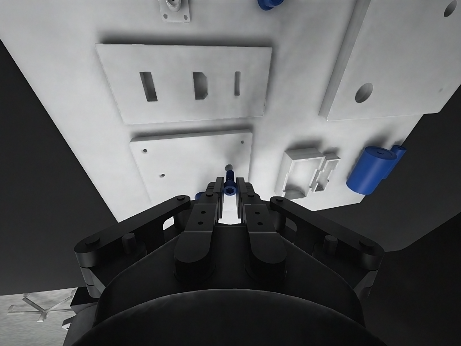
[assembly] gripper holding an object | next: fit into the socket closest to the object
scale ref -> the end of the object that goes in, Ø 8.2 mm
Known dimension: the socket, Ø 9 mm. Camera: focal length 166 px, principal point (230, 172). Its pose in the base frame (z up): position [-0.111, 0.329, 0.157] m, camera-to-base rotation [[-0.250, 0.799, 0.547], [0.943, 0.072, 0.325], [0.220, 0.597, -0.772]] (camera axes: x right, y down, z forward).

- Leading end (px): (230, 172)
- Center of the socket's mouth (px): (229, 168)
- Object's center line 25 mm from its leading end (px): (230, 188)
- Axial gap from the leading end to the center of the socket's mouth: 5.0 mm
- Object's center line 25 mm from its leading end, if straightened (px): (235, 188)
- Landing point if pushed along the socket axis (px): (229, 170)

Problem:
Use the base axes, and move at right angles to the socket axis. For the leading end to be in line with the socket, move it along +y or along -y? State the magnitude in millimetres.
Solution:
-y, 0.8 mm

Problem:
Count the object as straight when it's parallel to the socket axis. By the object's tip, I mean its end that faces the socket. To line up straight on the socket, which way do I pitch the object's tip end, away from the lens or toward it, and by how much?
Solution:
Toward the lens, 5°

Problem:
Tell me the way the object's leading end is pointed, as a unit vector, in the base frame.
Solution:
[-0.04, 0.22, -0.97]

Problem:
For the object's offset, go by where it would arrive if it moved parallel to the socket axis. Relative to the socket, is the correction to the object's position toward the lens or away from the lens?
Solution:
Toward the lens

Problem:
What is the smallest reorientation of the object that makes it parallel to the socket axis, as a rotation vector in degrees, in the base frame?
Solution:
[-13, -2, 0]

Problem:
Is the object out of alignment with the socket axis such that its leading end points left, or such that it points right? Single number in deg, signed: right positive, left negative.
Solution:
12

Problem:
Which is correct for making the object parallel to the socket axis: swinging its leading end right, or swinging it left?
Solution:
Left
